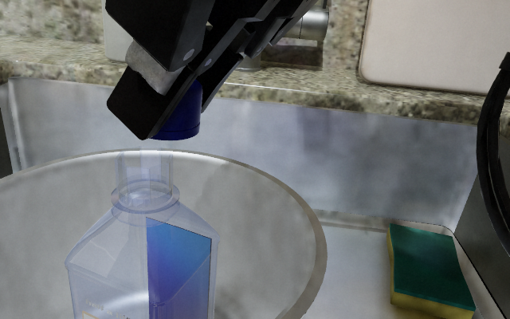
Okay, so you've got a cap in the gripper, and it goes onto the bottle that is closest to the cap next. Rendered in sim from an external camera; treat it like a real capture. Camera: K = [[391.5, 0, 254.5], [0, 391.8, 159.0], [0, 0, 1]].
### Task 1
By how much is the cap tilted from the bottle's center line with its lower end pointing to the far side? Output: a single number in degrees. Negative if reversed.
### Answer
1
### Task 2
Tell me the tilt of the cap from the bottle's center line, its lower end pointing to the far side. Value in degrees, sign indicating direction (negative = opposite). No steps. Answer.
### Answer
1
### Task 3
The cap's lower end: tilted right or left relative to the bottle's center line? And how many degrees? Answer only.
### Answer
Left, 3 deg
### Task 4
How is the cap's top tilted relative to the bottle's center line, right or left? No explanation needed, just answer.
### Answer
Right
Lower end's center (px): (164, 126)
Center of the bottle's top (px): (144, 156)
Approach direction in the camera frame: [-0.09, 0.91, 0.42]
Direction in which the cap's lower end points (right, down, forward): [-0.15, 0.89, 0.42]
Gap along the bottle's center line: 14.4 mm
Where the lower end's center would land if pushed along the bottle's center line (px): (164, 155)
